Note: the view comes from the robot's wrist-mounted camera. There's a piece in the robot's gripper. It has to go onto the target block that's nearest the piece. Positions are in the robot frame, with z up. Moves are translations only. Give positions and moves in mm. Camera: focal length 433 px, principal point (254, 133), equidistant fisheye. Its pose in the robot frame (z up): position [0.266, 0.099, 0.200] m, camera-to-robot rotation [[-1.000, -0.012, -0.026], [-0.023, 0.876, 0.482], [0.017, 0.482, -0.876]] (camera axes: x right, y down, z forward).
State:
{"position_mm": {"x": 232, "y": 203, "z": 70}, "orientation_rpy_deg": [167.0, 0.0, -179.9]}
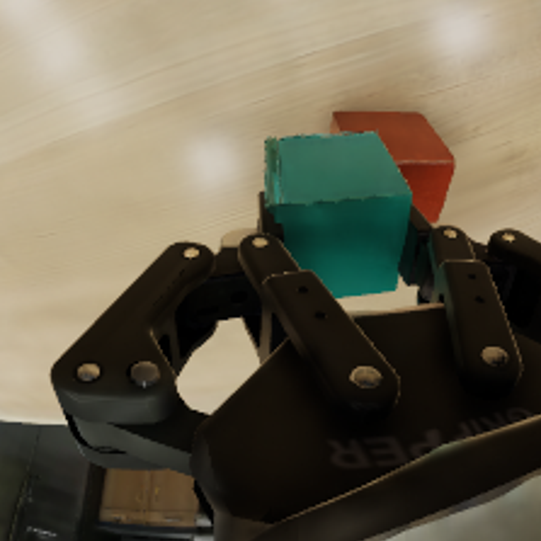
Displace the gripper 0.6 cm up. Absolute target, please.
{"x": 232, "y": 203, "z": 76}
